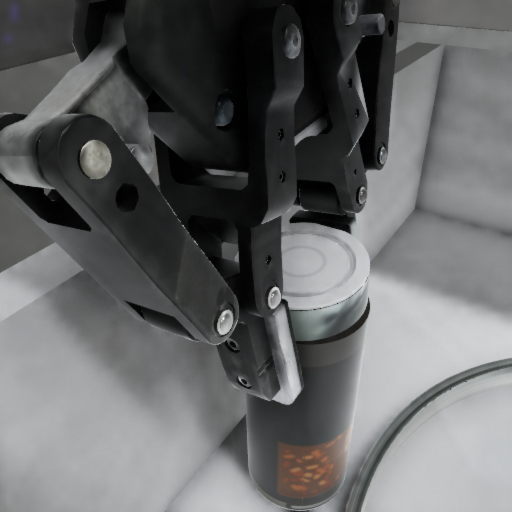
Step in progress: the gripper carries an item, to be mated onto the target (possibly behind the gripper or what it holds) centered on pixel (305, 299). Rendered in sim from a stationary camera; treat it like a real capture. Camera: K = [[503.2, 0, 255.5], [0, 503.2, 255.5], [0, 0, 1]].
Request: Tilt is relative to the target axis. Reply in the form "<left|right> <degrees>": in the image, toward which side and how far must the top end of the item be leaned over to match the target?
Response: right 3
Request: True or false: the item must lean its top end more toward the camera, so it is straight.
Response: False
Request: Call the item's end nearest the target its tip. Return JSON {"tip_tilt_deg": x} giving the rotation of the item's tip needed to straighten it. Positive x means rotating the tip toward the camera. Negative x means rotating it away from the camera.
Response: {"tip_tilt_deg": 4}
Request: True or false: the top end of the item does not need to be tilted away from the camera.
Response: False
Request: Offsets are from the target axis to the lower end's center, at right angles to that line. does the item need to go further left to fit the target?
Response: no
